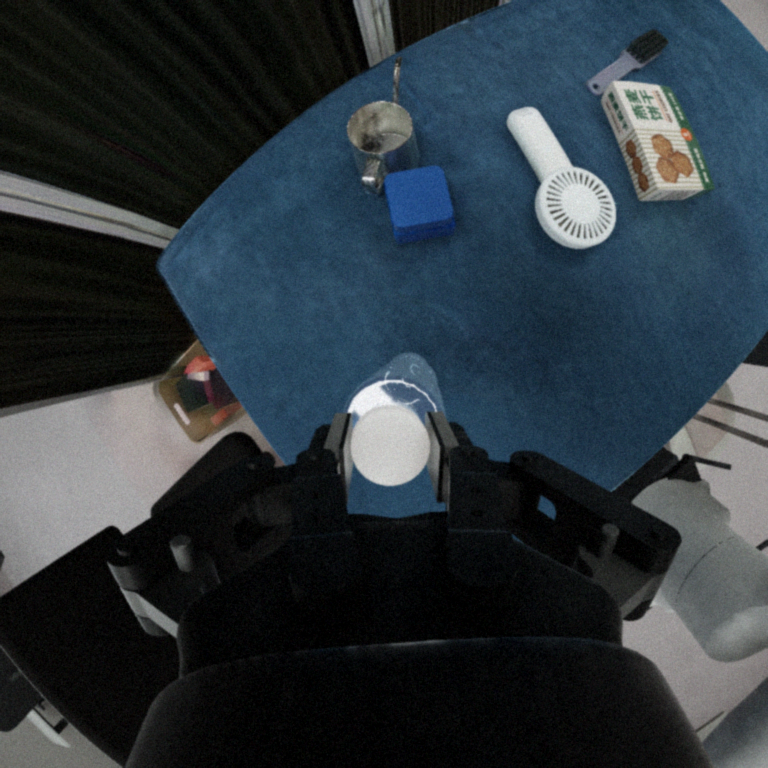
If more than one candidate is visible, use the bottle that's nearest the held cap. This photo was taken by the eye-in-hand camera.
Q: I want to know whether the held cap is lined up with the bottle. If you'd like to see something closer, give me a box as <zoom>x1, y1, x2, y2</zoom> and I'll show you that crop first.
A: <zoom>320, 360, 470, 510</zoom>
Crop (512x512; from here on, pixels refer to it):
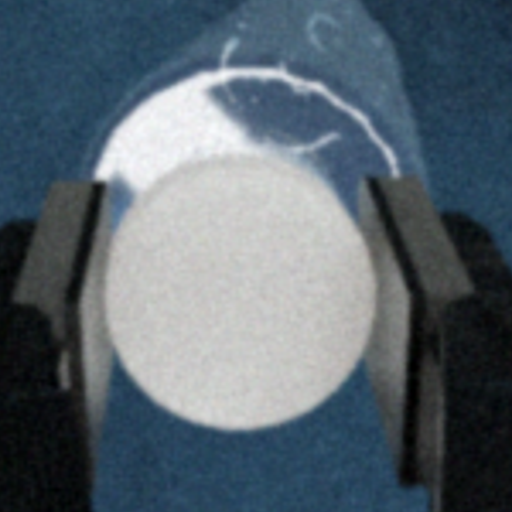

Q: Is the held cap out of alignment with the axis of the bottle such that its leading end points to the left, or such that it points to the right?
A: left

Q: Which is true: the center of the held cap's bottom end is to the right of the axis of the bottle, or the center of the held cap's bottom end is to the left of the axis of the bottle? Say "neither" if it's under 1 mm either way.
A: neither

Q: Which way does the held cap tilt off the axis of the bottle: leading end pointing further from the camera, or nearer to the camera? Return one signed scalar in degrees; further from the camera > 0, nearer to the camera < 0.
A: 10

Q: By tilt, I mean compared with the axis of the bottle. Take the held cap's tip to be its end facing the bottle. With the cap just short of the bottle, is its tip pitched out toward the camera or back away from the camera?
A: Back away from the camera

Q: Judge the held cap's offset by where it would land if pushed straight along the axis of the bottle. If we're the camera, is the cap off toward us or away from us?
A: toward us

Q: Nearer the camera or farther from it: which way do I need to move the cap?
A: Farther from it.

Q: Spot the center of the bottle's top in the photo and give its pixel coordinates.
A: (246, 247)

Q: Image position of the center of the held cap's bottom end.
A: (236, 280)

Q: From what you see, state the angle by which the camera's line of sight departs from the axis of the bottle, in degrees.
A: 16

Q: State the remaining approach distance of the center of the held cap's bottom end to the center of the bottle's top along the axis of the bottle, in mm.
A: 32 mm

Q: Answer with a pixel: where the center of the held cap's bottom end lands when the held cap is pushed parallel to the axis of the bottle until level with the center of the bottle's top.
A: (258, 217)

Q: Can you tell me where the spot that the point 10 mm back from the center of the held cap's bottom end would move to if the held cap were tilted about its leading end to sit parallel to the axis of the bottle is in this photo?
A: (227, 305)
